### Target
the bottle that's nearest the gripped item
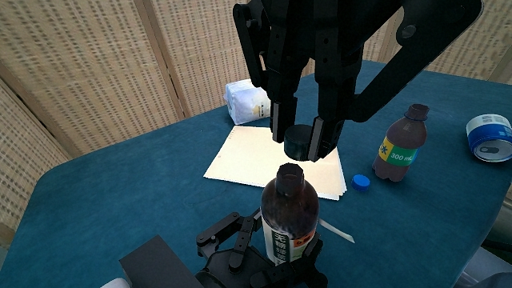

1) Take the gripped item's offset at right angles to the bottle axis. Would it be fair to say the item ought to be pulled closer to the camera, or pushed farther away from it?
pulled
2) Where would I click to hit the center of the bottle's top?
[290, 171]
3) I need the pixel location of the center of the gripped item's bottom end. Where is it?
[300, 150]
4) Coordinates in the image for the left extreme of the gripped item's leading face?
[283, 148]
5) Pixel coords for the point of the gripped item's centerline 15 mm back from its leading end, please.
[302, 136]
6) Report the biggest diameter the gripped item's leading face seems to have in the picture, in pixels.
34 px
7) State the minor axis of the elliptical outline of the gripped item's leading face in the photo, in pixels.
21 px
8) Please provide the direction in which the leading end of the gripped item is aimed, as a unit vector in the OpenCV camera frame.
[0.06, 0.79, 0.61]
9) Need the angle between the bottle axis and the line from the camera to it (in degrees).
44 degrees
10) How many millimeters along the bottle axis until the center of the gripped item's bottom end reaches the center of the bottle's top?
22.7 mm
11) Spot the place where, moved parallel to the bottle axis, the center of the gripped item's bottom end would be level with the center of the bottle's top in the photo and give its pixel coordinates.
[299, 168]
